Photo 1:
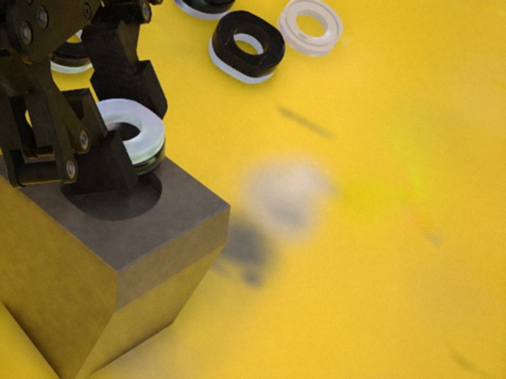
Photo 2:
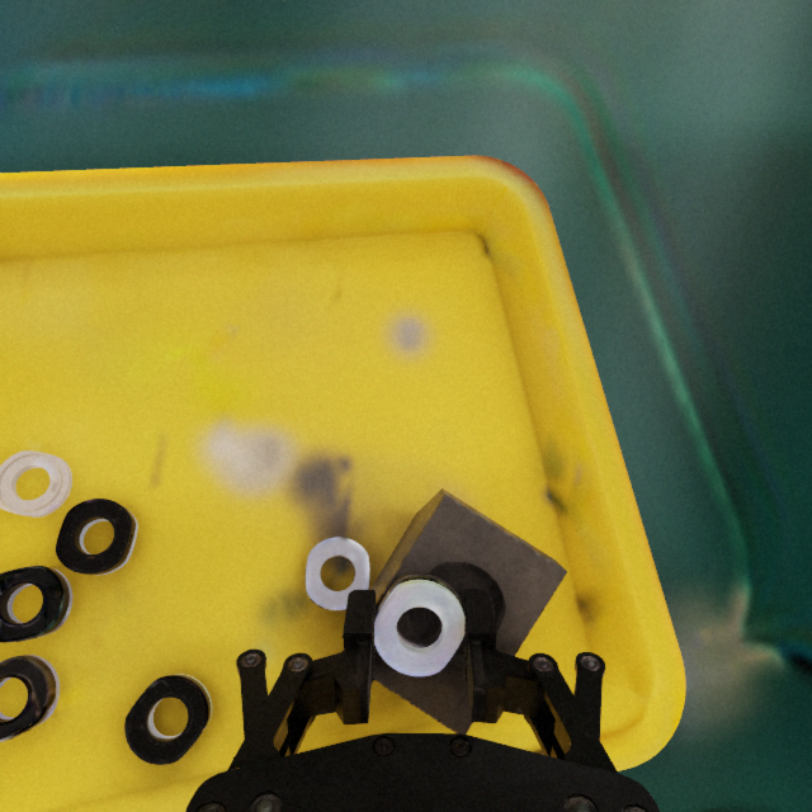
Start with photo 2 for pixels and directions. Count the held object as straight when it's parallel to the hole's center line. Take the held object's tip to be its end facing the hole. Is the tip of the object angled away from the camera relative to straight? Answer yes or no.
no

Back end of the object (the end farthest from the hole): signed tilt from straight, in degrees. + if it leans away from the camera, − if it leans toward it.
3°

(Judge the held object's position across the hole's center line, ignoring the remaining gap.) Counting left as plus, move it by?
-12 mm
